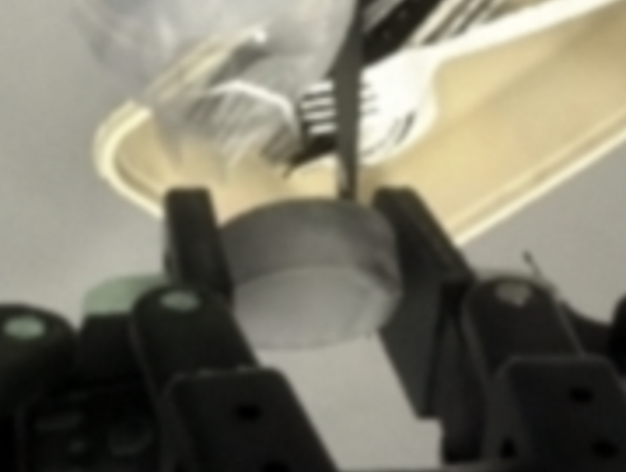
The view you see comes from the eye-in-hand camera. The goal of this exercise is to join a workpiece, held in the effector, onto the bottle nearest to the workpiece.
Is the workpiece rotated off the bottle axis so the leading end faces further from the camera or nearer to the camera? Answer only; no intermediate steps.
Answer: nearer
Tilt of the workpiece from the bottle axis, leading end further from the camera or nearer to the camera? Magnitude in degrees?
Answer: nearer, 11°
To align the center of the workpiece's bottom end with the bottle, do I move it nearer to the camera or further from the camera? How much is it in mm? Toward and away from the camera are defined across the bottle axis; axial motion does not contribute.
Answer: nearer, 5 mm
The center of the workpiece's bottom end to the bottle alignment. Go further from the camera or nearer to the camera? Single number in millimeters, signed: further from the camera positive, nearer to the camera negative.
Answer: -5
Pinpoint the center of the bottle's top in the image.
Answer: (229,136)
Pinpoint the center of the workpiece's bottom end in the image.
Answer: (298,244)
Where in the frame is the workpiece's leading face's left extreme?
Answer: (202,254)
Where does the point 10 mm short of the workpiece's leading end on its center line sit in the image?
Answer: (304,302)
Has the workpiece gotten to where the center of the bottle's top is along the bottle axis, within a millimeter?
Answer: no
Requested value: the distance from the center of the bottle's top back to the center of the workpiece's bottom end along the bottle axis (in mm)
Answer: 21 mm
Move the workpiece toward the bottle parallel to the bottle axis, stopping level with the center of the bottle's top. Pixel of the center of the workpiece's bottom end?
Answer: (284,149)
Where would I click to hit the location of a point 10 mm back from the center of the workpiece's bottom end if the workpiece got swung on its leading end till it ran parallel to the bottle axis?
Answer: (305,295)
